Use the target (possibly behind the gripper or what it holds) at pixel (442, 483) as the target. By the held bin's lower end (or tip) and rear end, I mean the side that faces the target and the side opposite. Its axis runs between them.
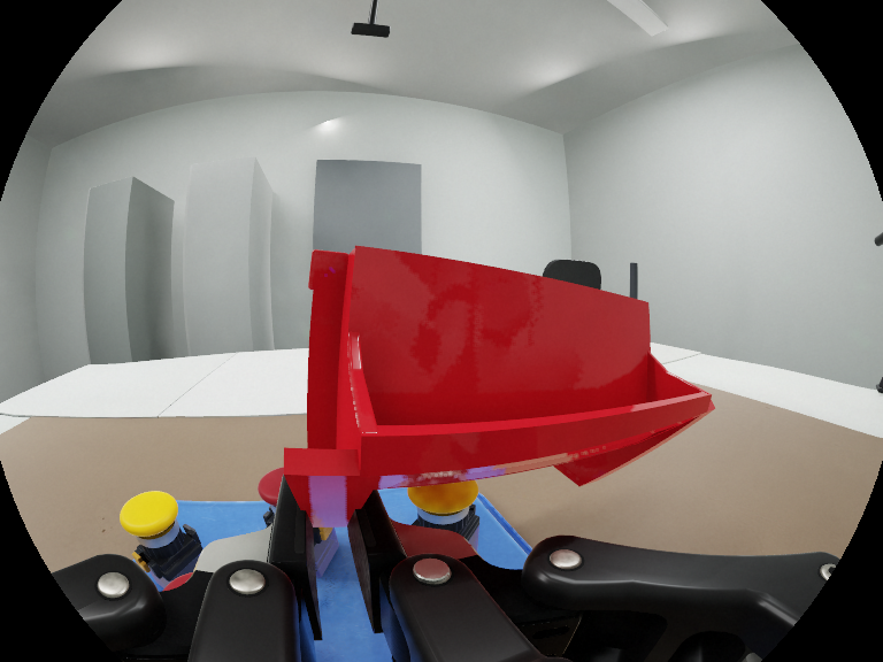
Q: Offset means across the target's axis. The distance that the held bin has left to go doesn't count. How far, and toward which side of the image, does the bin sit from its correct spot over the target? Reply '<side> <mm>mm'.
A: left 10.3mm
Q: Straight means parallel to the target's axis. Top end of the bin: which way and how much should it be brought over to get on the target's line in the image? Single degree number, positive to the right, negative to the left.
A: -8°
